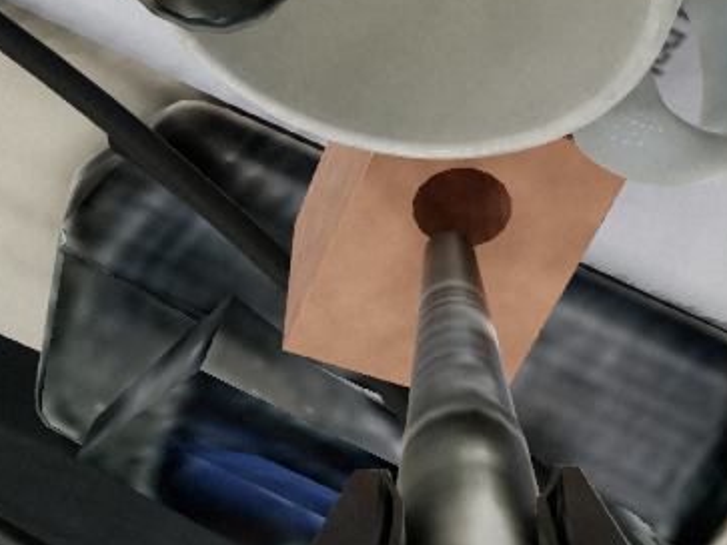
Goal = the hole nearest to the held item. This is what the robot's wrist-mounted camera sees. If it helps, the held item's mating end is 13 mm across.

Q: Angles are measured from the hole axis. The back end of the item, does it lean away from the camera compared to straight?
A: No

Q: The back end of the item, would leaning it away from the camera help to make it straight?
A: Yes

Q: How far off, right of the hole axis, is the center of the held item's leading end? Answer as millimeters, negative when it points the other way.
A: -3.0

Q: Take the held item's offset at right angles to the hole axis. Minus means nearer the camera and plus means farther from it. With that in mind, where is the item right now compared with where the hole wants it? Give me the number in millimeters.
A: +7.2 mm

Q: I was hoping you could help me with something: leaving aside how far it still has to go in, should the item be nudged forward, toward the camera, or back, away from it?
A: forward
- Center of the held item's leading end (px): (448,251)
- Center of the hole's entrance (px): (462,208)
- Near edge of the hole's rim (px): (459,167)
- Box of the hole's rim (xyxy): [412, 167, 511, 247]
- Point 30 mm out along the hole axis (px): (469,314)
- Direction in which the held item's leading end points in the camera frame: [0.07, -0.21, 0.97]
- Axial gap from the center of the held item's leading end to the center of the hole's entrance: 3.9 mm
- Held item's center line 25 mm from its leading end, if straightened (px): (453,341)
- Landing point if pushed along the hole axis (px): (448,238)
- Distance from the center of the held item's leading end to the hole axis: 7.8 mm
